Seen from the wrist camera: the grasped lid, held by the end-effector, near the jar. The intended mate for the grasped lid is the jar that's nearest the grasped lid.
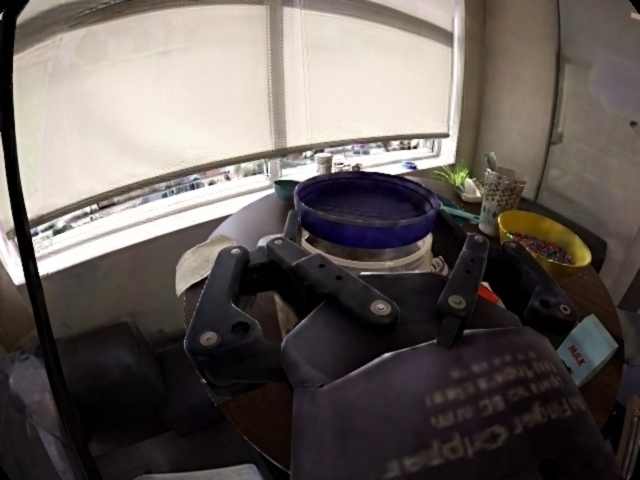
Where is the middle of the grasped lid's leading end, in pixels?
(365, 213)
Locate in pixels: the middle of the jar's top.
(364, 223)
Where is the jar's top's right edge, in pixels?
(432, 229)
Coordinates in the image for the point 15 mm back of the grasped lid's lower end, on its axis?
(366, 192)
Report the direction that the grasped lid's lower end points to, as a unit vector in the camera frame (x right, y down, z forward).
[0.01, 0.86, 0.50]
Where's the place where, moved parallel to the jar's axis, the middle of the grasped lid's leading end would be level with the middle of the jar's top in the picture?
(364, 219)
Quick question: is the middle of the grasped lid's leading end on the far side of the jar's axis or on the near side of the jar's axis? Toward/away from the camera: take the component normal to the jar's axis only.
far side
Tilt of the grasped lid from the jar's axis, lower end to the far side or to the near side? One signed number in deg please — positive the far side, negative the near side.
-1
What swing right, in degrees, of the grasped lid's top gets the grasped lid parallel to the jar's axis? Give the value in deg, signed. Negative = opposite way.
0
